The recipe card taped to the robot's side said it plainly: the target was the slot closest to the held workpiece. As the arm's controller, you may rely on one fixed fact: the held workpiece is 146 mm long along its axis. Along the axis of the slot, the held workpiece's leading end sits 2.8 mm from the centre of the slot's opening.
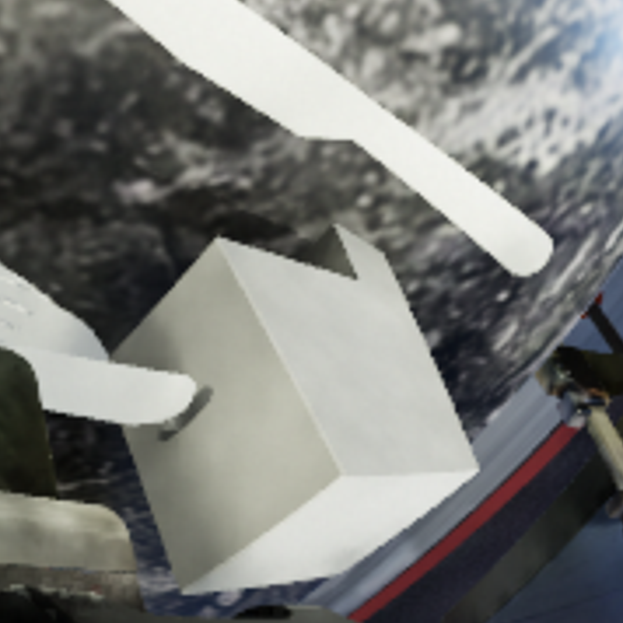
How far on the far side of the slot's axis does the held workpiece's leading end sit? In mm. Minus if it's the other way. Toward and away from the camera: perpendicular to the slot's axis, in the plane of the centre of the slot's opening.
-2
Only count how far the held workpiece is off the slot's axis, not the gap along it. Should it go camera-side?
No.
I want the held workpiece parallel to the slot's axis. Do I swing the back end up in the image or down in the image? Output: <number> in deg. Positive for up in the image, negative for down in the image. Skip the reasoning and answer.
0
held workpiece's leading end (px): (183, 404)
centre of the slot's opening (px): (184, 416)
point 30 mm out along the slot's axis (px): (27, 395)
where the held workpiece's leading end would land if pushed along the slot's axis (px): (196, 406)
